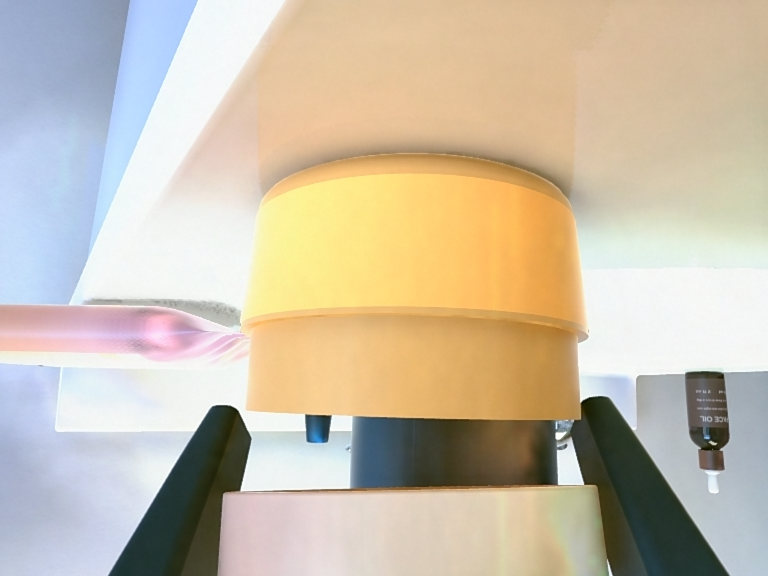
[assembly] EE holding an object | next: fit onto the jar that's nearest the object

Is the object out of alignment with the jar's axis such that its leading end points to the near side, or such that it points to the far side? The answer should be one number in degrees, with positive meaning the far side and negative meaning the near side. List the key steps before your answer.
Leading end at (408, 488)
10 mm back along its center line: (409, 542)
If it were straight, that would be at (407, 541)
The difference has a component of 1.6 px to the near side
At about 1.2 px/mm, that's 1.6 / 1.2 = 1.3 mm
Its tail end leans asin(1.3 / 10) = 7° that way, so its leading end points to the far side
Answer: 7
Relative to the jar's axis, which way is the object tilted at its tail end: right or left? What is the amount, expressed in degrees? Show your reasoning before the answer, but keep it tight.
Leading end at (408, 488)
10 mm back along its center line: (409, 542)
If it were straight, that would be at (407, 541)
The difference has a component of 2.5 px right
At about 5.06 px/mm, that's 2.5 / 5.06 = 0.5 mm
Its tail end leans asin(0.5 / 10) = 3° that way, so its leading end points left
Answer: Right, 3 degrees
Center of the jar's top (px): (410, 413)
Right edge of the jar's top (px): (575, 418)
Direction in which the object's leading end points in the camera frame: [-0.02, -0.95, 0.33]
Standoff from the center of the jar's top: 14.8 mm
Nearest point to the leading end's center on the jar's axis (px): (409, 490)
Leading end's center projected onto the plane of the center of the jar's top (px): (409, 413)
